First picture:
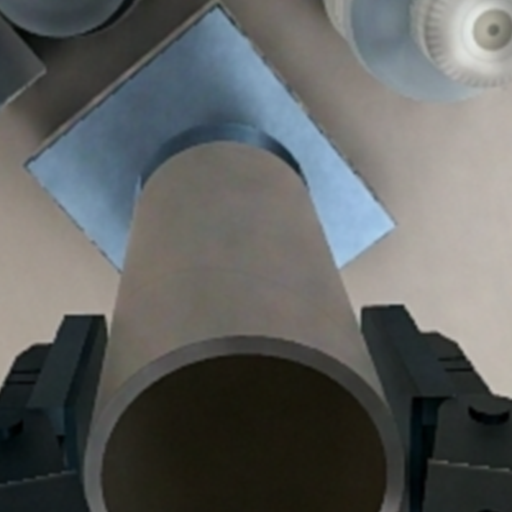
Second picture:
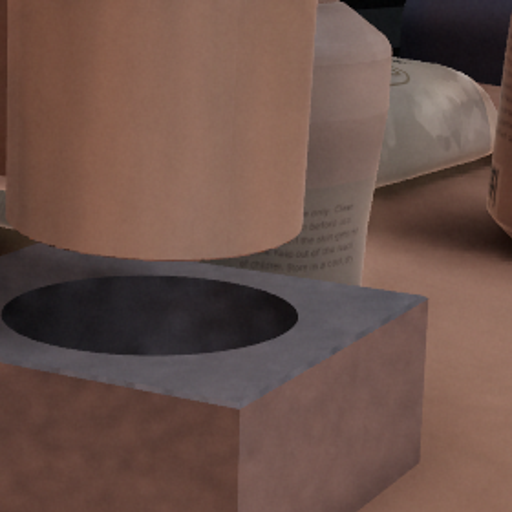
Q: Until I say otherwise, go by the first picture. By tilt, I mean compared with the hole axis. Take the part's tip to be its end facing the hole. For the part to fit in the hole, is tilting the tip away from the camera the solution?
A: Yes
